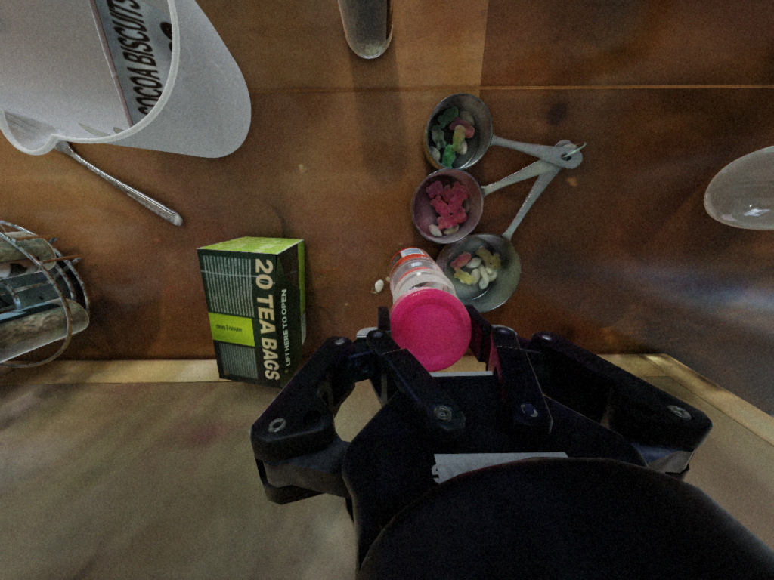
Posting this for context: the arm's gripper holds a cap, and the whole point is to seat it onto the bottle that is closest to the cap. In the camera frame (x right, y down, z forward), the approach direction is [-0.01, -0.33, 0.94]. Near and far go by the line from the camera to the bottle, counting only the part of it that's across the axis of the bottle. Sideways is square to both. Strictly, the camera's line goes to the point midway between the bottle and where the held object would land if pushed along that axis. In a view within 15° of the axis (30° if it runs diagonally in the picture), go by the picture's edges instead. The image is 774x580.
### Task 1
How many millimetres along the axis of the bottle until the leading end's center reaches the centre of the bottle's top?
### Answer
30 mm
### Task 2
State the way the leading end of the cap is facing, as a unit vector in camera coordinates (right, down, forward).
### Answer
[-0.02, -0.05, 1.00]
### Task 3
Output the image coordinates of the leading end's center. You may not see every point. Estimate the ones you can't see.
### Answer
(425, 325)
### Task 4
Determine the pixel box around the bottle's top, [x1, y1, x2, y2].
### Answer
[394, 272, 455, 328]
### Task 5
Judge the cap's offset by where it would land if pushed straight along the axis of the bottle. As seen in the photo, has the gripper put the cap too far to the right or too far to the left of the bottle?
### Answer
It has put it too far to the left.
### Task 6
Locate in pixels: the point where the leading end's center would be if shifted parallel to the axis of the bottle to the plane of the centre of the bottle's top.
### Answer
(419, 307)
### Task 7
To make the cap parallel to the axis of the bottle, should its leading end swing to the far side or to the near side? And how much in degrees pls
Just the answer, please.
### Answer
15° to the near side
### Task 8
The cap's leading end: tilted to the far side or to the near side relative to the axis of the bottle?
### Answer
far side
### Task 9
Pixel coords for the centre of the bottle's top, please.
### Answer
(424, 301)
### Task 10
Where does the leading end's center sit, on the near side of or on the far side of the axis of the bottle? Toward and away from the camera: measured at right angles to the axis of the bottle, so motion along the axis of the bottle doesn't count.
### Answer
far side
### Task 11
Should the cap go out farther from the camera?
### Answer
No
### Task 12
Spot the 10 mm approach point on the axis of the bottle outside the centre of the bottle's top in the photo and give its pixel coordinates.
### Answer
(427, 306)
